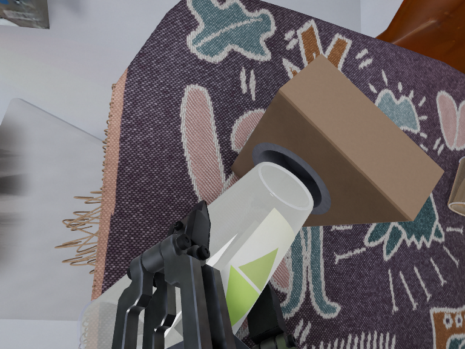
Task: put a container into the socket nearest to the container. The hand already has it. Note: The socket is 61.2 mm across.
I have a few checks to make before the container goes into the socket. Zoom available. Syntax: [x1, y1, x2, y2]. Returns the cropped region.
[160, 120, 370, 330]
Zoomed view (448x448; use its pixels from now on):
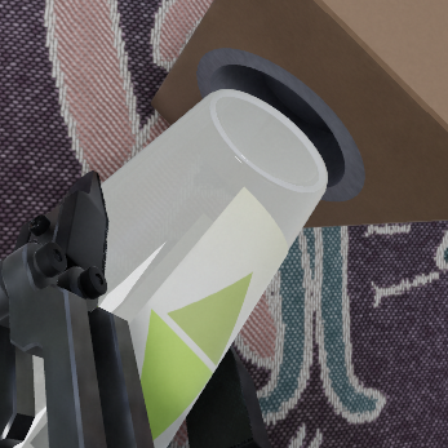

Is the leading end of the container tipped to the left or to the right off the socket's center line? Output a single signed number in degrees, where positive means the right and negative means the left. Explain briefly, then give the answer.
Leading end at [264, 137]
50 mm back along its center line: [180, 237]
If it were straight, that would be at [174, 232]
The difference has a component of 7.7 px to the right
At about 2.92 px/mm, that's 7.7 / 2.92 = 2.6 mm
Its back end leans asin(2.6 / 50) = 3° that way, so its leading end points to the left
Answer: -3

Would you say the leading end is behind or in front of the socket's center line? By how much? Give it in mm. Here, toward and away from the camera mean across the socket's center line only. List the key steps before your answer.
Leading end at [264, 137], socket at [271, 128]
Gap along the axis ≈ 3.3 mm
Pushed straight in, it lands at [269, 132]
Its miss has a component of 3.5 px away from the viewer
Scale that way ≈ 1.17 px/mm
Offset = 3.5 / 1.17 = 3.0 mm
Answer: Behind, 3.0 mm
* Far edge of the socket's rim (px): [249, 151]
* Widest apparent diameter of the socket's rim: 167 px
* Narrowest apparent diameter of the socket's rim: 75 px
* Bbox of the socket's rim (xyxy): [210, 64, 344, 187]
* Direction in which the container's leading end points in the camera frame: [0.66, -0.69, 0.31]
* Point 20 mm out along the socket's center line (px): [237, 164]
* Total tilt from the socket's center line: 3°
